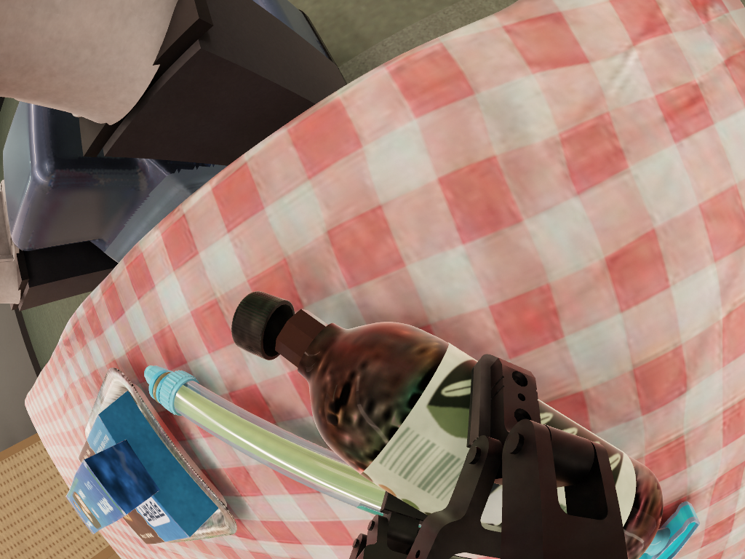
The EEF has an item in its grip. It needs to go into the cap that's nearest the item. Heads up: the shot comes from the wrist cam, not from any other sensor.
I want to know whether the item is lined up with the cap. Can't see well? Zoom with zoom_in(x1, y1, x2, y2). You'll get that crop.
zoom_in(230, 200, 490, 460)
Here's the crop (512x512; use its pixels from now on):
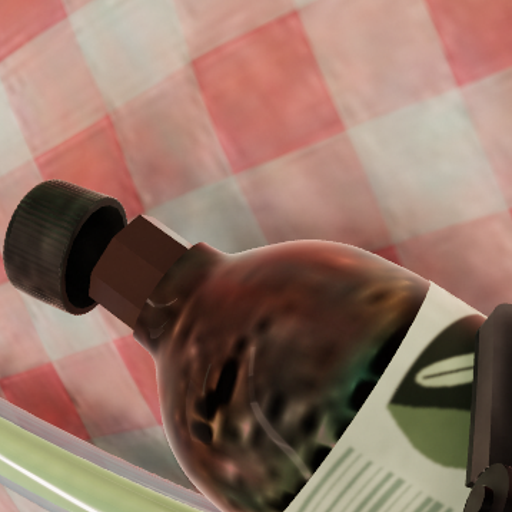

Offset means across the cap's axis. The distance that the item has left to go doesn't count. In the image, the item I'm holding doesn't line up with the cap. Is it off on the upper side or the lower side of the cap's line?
upper

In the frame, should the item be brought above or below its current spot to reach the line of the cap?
Below

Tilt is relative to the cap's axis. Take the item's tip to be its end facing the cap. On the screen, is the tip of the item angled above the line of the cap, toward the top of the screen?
Yes

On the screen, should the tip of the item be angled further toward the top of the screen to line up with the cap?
No

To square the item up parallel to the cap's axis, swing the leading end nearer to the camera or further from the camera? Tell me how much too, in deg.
Further, 6°

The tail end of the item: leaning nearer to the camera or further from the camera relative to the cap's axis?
Further

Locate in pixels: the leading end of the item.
(121, 255)

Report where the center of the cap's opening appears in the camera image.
(96, 257)

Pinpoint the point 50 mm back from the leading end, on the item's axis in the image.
(306, 385)

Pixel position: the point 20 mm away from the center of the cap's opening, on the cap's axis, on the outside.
(172, 285)

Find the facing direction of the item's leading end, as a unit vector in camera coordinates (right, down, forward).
[-0.82, -0.52, 0.22]

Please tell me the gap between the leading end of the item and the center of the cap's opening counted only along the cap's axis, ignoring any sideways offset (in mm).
6 mm

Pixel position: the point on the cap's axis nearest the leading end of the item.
(117, 265)

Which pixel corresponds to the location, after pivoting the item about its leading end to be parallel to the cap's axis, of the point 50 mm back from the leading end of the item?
(332, 327)

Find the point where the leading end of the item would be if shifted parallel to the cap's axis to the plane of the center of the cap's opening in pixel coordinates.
(100, 248)
